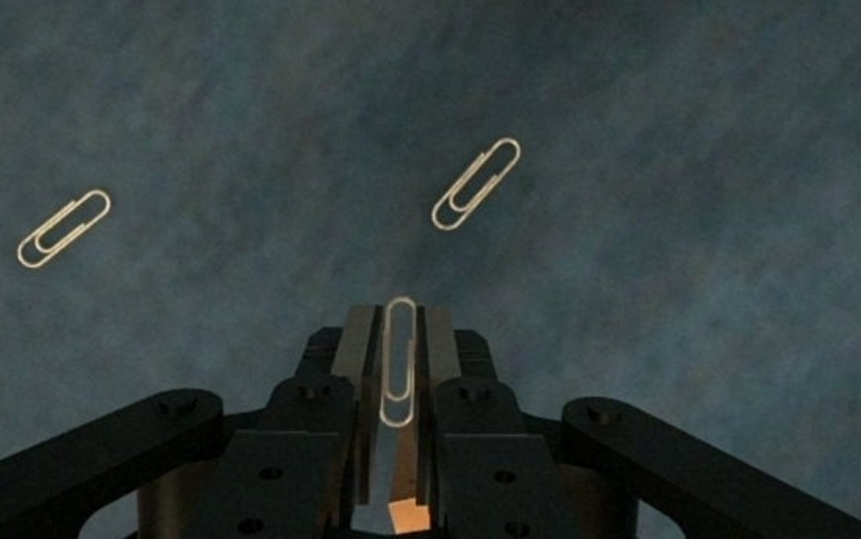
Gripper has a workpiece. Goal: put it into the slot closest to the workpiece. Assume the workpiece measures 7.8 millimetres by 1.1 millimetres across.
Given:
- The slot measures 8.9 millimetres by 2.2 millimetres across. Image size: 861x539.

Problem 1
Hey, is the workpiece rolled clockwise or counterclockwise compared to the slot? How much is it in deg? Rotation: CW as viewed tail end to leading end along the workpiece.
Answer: counterclockwise, 3°
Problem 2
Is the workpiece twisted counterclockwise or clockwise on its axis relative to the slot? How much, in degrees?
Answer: counterclockwise, 3°
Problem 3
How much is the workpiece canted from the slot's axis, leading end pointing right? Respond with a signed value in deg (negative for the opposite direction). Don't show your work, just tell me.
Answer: -16
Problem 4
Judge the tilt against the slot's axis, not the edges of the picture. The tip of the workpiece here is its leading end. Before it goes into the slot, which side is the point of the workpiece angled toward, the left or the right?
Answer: It's angled toward the left.
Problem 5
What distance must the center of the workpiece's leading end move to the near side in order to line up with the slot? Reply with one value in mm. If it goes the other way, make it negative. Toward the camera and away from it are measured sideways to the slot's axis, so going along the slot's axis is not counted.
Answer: -5
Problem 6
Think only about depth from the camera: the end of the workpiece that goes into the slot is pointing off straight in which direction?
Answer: Away from the camera
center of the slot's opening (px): (424, 479)
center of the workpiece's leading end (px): (396, 426)
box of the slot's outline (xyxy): [404, 472, 444, 486]
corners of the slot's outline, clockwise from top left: (405, 480), (444, 472), (444, 477), (404, 486)
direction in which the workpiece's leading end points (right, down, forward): [-0.04, 0.98, 0.17]
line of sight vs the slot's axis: 59°
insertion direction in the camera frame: [0.24, 0.96, 0.16]
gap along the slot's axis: 16 mm
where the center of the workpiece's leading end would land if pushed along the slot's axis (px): (415, 494)
